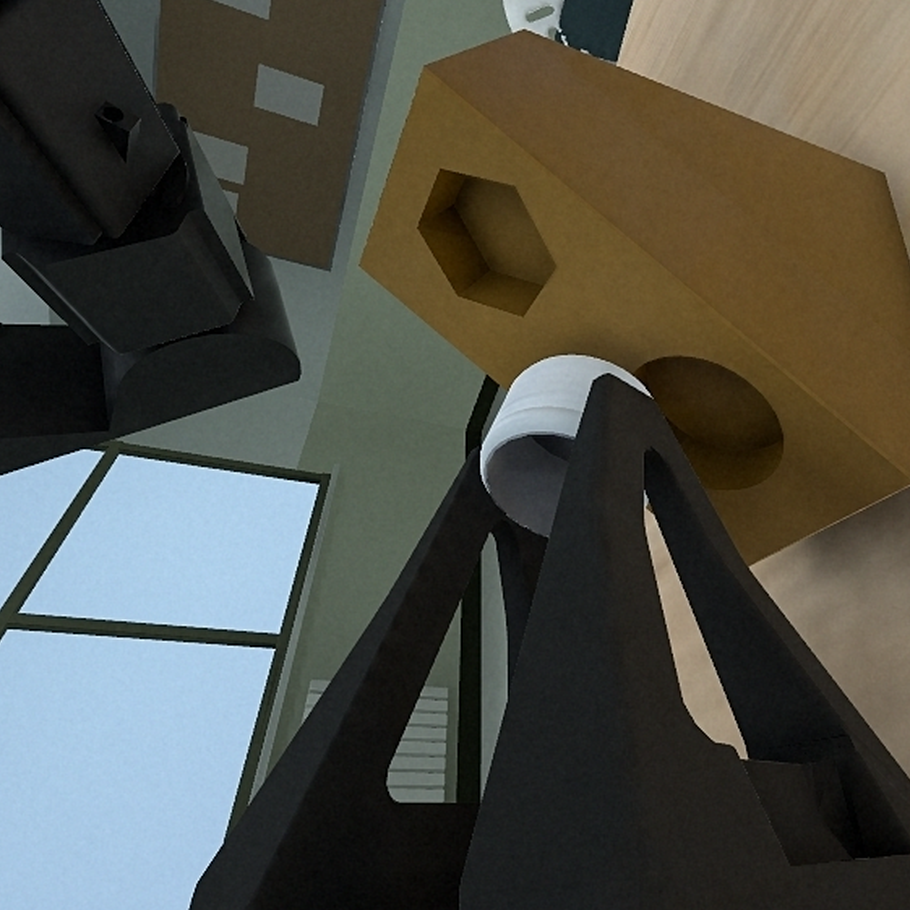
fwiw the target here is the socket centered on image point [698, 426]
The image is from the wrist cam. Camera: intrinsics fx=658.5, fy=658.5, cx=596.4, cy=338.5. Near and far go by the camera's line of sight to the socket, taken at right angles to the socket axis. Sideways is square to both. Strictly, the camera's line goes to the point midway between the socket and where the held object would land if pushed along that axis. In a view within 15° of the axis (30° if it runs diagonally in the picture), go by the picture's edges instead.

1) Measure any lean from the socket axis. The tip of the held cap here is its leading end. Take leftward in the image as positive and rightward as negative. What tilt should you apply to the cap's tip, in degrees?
-14°

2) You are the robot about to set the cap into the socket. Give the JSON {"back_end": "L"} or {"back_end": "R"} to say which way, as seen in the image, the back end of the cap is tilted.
{"back_end": "R"}

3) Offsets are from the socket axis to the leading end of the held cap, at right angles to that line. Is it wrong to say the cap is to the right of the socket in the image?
Yes

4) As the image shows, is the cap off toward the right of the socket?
No

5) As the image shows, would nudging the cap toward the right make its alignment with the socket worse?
No

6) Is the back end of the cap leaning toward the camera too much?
Yes
